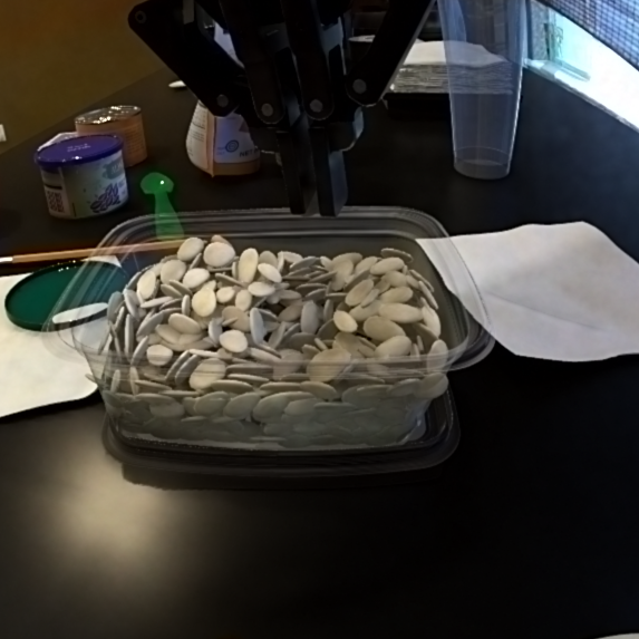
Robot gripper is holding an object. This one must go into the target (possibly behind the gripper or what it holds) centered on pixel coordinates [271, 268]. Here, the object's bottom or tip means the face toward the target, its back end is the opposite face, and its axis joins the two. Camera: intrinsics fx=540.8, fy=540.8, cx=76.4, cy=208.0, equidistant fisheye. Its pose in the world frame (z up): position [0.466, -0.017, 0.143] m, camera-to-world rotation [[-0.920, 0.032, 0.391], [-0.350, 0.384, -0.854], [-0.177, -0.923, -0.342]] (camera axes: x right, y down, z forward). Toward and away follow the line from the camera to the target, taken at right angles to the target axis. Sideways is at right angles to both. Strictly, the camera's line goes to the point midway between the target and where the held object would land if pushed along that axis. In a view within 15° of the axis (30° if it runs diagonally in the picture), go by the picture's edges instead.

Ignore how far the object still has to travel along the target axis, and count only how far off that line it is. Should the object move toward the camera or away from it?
away
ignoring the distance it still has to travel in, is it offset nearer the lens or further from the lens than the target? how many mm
nearer the lens, 5.2 mm
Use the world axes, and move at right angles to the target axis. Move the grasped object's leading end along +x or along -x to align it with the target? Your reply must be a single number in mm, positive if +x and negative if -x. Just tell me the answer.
+20.1
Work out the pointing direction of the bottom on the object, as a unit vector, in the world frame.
[-0.24, -0.13, -0.96]
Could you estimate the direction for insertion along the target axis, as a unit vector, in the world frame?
[0.00, 0.00, -1.00]
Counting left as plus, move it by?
20.1 mm
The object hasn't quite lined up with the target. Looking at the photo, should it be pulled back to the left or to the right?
It should be pulled back to the left.
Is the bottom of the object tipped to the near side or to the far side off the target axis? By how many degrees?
Far side, 7.5°
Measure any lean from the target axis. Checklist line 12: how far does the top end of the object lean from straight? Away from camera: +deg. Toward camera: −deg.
-7.5°
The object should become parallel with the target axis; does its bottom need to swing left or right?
Left
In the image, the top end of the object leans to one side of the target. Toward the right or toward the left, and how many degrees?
Toward the left, 14.0°
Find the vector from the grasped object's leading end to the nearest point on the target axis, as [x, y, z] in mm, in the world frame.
[20.1, -5.1, 0.0]
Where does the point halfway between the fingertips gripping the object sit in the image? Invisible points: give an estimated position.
(315, 203)
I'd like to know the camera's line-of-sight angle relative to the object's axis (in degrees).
60.5°
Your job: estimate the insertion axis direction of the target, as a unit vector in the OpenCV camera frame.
[0.18, 0.92, 0.34]
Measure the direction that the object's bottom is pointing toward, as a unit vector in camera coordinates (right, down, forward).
[0.44, 0.83, 0.34]
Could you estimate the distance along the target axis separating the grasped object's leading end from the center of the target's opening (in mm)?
31.9 mm
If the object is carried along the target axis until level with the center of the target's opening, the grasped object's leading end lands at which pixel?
(315, 273)
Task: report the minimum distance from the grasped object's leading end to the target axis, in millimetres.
20.7 mm
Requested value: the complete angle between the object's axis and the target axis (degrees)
15.9°
